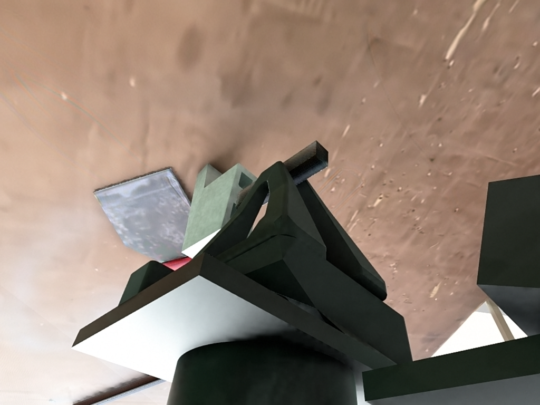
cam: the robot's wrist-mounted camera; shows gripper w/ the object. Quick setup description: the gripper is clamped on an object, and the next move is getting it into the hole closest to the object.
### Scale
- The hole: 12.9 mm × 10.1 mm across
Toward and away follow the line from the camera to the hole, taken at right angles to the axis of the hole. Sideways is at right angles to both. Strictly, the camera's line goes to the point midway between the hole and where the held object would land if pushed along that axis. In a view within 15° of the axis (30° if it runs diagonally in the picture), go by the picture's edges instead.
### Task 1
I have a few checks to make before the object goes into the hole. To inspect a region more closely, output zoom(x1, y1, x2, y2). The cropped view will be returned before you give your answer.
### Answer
zoom(180, 160, 280, 260)
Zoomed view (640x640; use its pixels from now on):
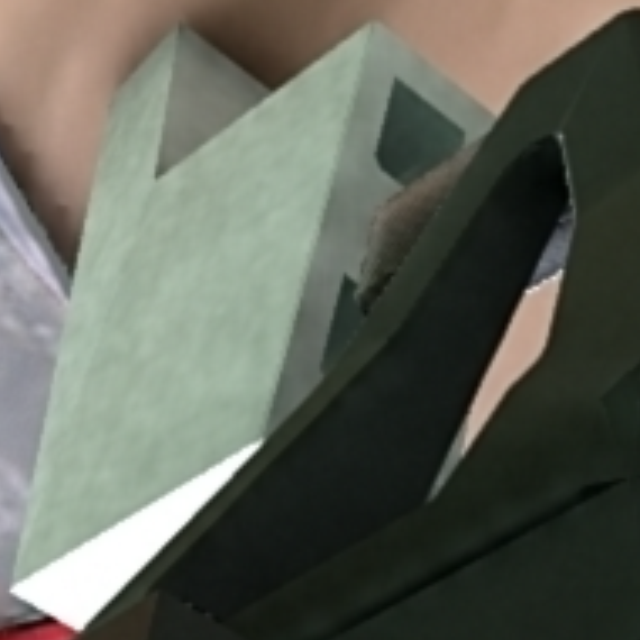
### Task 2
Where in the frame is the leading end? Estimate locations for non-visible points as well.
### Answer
(402,283)
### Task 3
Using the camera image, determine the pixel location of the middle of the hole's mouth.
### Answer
(371,352)
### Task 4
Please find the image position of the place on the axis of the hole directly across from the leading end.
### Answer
(449,305)
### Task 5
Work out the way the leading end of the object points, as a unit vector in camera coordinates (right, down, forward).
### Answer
[-0.70, 0.40, 0.59]
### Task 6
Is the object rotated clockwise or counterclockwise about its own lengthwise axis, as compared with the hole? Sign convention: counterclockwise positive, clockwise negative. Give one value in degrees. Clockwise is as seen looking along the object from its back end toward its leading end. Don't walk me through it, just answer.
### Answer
1.1
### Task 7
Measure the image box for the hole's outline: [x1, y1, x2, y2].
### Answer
[317, 273, 422, 434]
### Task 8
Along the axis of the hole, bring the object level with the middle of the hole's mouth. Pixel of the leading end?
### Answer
(324,332)
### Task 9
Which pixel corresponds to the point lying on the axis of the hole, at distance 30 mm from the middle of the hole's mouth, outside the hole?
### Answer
(599,214)
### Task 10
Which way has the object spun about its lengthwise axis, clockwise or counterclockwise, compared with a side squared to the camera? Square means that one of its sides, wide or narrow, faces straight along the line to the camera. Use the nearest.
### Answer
counterclockwise
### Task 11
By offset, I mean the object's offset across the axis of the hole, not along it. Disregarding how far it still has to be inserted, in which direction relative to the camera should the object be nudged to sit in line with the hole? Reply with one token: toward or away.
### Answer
away
